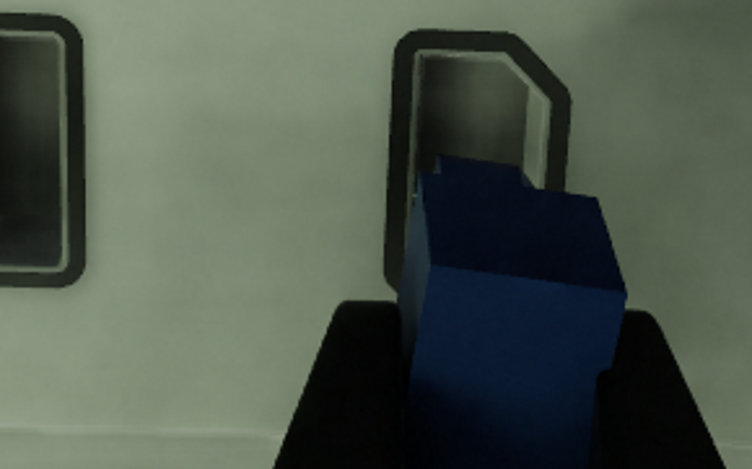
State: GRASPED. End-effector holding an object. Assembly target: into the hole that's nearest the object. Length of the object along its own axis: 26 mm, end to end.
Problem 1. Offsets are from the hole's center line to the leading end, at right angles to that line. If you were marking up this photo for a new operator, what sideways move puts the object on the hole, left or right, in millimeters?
Right, 1.8 mm

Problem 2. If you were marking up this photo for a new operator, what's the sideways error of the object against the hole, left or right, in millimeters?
Left, 1.8 mm

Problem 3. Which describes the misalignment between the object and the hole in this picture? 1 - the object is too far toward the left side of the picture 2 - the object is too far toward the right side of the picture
1
